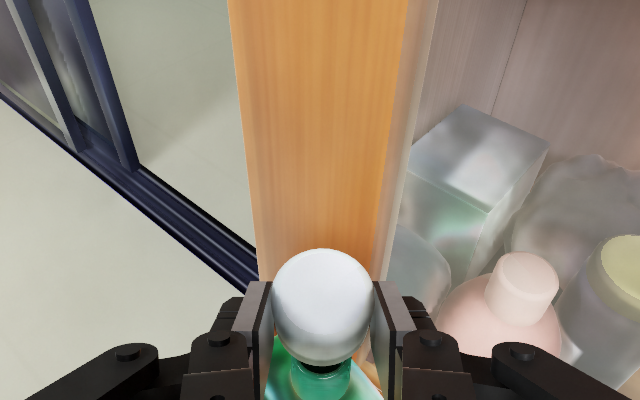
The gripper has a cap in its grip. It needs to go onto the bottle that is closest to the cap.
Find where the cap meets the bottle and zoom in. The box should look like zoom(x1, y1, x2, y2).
zoom(210, 220, 390, 400)
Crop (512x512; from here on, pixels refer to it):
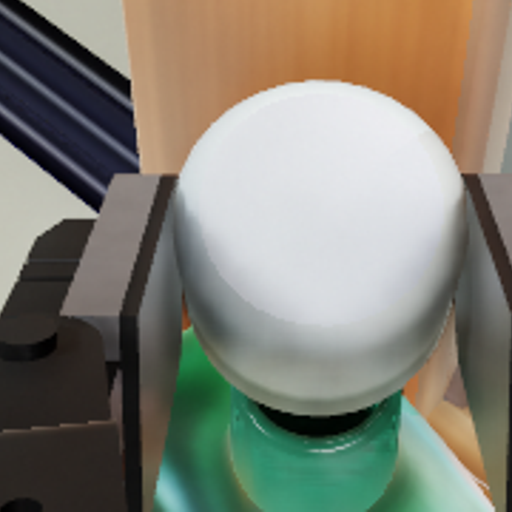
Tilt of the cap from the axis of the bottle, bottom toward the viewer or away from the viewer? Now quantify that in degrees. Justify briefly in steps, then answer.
If it were straight, the cap would be seen about 31° from end-on
It's seen about 18° from end-on
Its rear end leans 31 - 18 = 13° toward the viewer, so its bottom points away from the viewer
=> 13 deg away
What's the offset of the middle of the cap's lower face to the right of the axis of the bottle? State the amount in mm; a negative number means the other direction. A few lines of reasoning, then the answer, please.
Bottom at (318, 280), bottle at (317, 369)
Gap along the axis ≈ 21.3 mm
Pushed straight on, it lands at (314, 369)
Its miss has a component of 2.5 px to the left
Scale that way ≈ 7.87 px/mm
Offset = 2.5 / 7.87 = 0.3 mm
=> -0.3
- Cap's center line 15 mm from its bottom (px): (320, 235)
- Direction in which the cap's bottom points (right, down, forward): [-0.01, 0.52, 0.85]
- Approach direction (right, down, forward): [-0.02, 0.70, 0.71]
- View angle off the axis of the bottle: 28 deg
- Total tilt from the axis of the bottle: 13 deg
